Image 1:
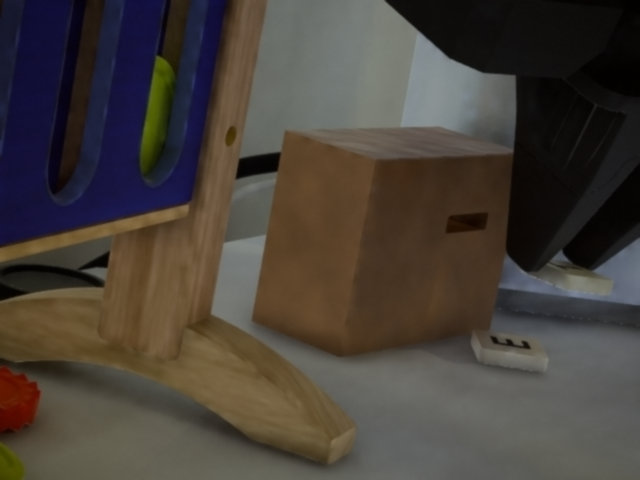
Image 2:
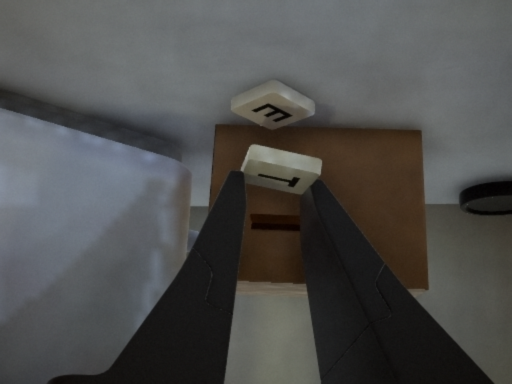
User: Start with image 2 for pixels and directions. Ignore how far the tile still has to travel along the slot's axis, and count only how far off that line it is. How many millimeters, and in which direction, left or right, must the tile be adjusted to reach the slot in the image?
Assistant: 2 mm, right

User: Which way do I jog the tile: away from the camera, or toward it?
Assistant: toward

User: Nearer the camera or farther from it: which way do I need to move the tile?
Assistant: Nearer the camera.

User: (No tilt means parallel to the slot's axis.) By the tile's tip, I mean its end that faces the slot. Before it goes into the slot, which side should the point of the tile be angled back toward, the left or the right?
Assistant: It should be angled back toward the right.

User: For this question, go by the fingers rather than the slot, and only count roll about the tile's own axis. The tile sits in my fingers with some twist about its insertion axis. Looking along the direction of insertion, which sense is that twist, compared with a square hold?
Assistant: Clockwise

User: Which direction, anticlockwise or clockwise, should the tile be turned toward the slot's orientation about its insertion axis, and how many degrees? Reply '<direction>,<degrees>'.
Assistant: anticlockwise,6
